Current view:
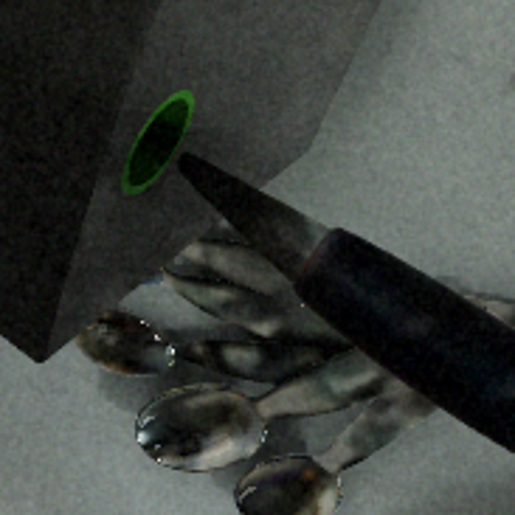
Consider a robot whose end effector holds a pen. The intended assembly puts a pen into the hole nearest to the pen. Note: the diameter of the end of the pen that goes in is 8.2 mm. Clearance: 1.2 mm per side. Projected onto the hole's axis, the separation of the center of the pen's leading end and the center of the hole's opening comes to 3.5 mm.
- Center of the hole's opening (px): [158, 143]
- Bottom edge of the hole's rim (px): [132, 186]
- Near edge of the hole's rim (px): [143, 133]
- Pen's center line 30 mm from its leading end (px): [428, 337]
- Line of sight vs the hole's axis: 70°
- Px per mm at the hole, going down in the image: 9.6
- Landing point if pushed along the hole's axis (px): [151, 139]
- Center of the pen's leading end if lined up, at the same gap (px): [186, 161]
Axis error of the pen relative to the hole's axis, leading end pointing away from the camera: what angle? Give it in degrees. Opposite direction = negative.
-2
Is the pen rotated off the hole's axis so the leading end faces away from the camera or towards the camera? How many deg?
Towards, 2°
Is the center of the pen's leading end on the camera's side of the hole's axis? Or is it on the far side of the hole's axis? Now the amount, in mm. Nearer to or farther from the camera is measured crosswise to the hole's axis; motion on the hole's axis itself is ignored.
Camera's side, 2.6 mm
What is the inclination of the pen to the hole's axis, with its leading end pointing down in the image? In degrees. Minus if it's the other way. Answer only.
-5
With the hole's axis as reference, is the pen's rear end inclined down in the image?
Yes
